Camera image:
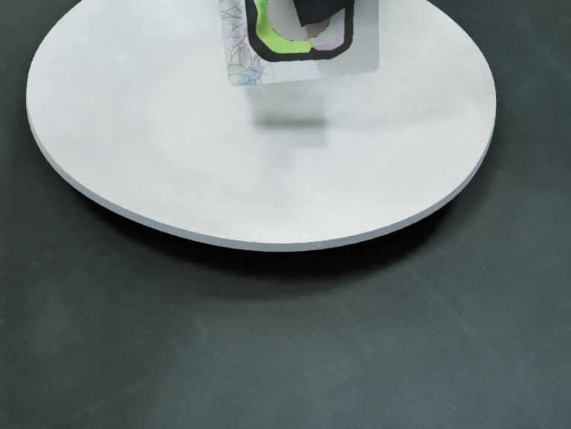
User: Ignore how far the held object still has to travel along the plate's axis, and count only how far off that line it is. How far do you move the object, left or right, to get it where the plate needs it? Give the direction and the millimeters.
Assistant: 8.7 mm left
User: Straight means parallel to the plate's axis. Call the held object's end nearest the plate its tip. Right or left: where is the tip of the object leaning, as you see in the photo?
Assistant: right
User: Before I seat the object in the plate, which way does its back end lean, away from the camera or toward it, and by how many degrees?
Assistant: Away from the camera, by 8 degrees.
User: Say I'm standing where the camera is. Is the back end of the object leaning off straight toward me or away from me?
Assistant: Away
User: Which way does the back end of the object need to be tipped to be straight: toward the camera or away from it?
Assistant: The back end needs to be tipped toward the camera.
